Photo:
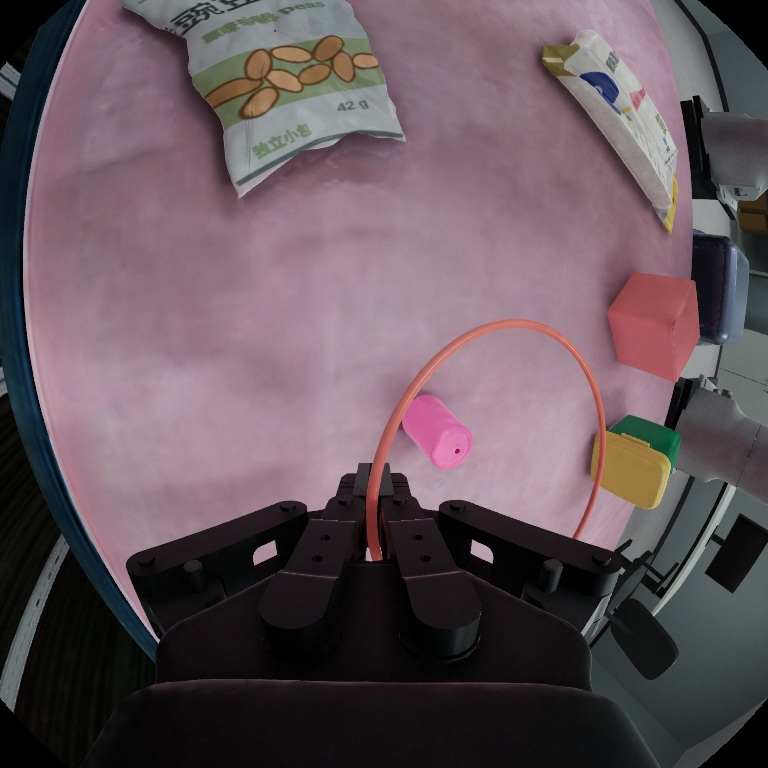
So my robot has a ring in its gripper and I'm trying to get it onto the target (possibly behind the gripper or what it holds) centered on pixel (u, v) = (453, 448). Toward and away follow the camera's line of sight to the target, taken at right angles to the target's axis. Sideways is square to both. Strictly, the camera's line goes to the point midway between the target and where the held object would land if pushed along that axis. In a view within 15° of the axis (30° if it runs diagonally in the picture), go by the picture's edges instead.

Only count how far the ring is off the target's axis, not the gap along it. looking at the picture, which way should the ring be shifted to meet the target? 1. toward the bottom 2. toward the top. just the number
1
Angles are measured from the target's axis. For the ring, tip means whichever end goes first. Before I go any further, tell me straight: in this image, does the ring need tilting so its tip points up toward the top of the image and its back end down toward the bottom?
Yes
